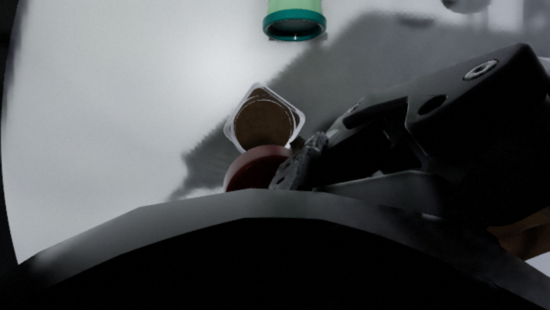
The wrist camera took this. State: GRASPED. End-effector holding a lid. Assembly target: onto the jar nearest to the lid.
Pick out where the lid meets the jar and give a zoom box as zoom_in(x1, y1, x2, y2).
zoom_in(130, 40, 400, 310)
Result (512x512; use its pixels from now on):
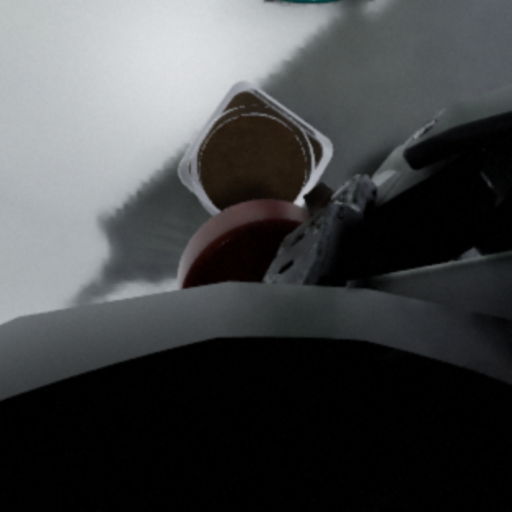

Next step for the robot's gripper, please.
Swing the lid's tail end 10° left and 10° toward the top of the picture, pivoting on its leading end. Shift the lid 2.8 mm left and 26.0 mm toward the top of the picture. Then push it straight on.
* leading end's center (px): [260, 277]
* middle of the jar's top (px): [253, 169]
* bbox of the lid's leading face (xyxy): [177, 199, 340, 348]
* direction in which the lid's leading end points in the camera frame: [-0.18, -0.36, 0.92]

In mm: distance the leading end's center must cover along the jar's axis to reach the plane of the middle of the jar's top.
Can't tell exactly when looking along the axis: probably 16 to 34 mm. A look from the side would help.
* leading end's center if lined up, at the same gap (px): [249, 180]
